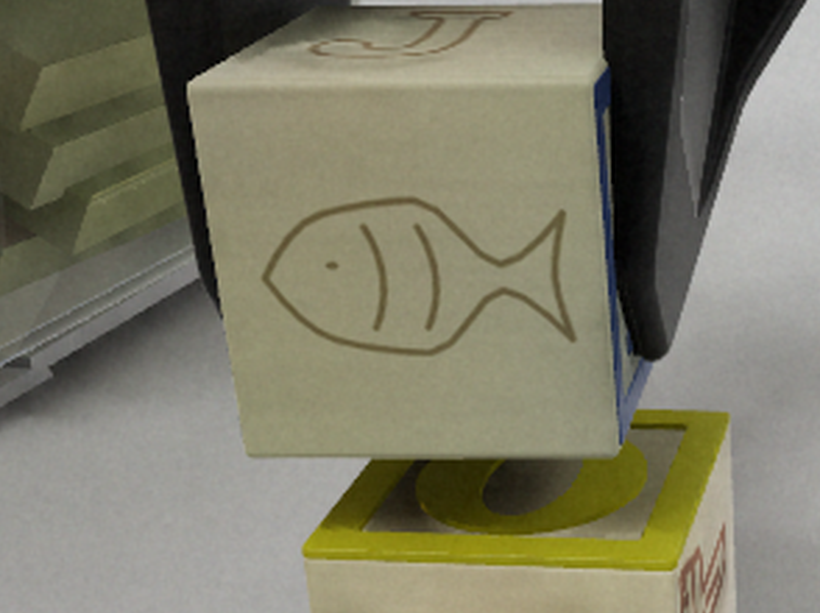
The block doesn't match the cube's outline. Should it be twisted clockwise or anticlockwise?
clockwise

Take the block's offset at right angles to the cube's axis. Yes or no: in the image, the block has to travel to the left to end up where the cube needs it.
No

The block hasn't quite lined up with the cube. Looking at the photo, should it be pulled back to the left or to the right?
It should be pulled back to the right.

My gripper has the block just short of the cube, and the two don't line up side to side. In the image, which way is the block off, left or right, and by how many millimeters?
Left, 4.1 mm

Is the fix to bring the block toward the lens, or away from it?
Toward the lens, 3.0 mm.

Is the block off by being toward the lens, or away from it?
Away from the lens, 3.0 mm.
